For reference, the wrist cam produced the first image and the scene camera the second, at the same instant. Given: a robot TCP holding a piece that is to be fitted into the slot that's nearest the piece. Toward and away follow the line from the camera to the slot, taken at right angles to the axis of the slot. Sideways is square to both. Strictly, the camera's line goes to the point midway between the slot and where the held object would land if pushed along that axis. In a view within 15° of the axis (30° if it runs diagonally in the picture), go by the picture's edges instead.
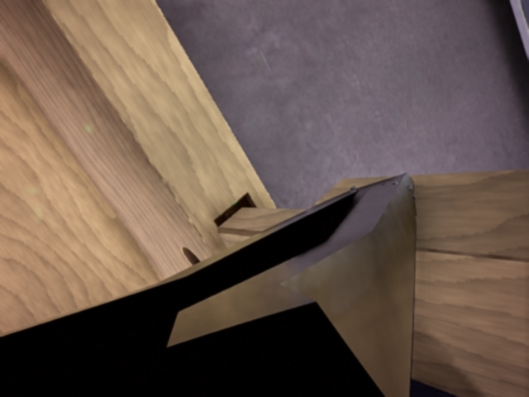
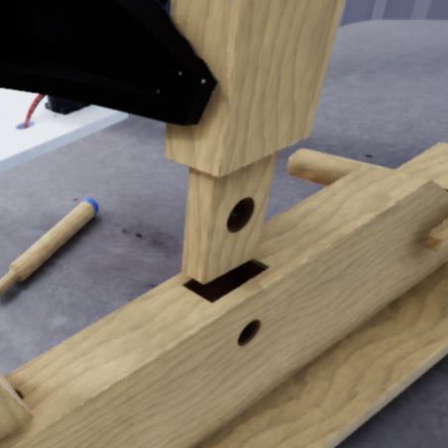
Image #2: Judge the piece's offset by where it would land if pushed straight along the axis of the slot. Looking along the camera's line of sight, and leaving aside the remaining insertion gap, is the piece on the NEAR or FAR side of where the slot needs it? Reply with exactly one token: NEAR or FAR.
FAR
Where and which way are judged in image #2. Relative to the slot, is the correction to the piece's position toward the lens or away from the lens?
Toward the lens
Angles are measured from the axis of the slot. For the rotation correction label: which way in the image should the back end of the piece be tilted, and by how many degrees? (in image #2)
Left, 2°
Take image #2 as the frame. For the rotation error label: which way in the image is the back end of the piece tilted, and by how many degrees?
Right, 2°
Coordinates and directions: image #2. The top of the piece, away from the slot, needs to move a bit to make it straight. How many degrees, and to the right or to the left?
2° to the left
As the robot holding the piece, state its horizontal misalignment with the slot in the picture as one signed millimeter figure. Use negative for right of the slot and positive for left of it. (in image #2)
+2.5 mm
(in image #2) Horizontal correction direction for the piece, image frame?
right
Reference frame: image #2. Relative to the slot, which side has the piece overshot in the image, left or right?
Left
